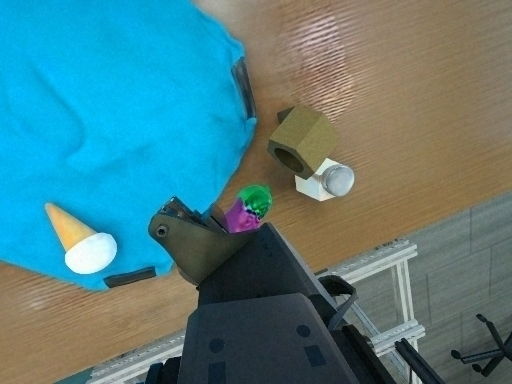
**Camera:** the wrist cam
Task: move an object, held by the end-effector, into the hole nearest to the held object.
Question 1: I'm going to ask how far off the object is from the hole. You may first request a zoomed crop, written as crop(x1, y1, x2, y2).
crop(170, 100, 330, 260)
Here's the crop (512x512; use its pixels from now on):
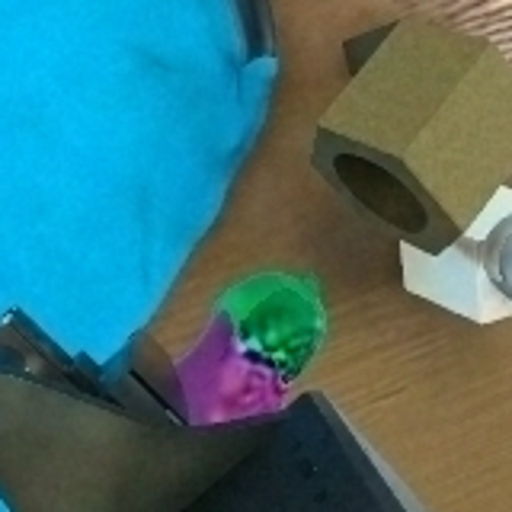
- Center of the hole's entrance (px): (380, 195)
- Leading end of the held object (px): (314, 277)
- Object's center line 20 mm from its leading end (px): (261, 336)
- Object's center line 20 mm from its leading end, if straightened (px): (265, 340)
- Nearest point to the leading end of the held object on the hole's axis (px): (317, 274)
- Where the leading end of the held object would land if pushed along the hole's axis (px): (375, 200)
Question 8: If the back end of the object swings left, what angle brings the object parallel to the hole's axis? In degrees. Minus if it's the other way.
-4
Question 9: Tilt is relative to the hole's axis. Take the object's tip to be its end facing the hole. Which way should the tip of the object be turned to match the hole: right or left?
Left
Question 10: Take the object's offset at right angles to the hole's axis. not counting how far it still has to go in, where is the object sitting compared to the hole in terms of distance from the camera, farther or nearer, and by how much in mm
farther, 5.0 mm
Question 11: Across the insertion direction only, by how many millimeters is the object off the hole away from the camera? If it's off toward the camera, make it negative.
+5.0 mm
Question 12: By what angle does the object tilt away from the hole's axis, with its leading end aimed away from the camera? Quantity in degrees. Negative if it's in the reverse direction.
-1
